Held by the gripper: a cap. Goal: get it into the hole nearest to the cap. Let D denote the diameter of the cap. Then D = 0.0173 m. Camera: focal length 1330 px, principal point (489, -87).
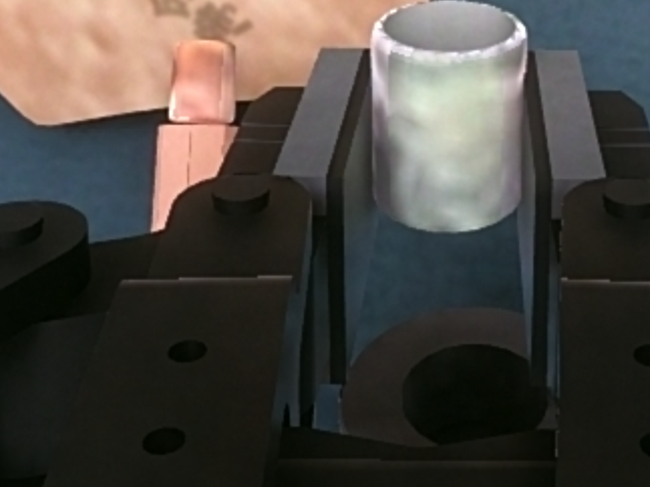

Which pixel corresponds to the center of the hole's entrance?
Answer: (474, 394)
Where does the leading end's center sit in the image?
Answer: (447, 196)
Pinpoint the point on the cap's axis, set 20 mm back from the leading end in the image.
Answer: (449, 38)
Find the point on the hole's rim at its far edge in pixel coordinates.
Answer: (474, 343)
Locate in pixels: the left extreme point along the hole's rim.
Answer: (399, 394)
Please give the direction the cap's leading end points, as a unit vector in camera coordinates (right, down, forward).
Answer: [-0.02, 0.95, 0.30]
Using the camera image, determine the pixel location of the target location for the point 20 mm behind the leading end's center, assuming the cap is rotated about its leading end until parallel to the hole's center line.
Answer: (447, 45)
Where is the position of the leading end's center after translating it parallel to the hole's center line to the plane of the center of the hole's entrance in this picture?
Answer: (447, 382)
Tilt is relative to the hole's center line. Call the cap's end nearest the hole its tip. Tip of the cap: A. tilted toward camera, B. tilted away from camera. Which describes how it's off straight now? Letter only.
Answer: A
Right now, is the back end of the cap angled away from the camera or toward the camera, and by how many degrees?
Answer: Away from the camera, 6 degrees
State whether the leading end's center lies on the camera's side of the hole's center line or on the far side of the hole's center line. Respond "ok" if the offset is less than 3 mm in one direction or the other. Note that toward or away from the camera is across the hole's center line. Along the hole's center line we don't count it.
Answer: ok
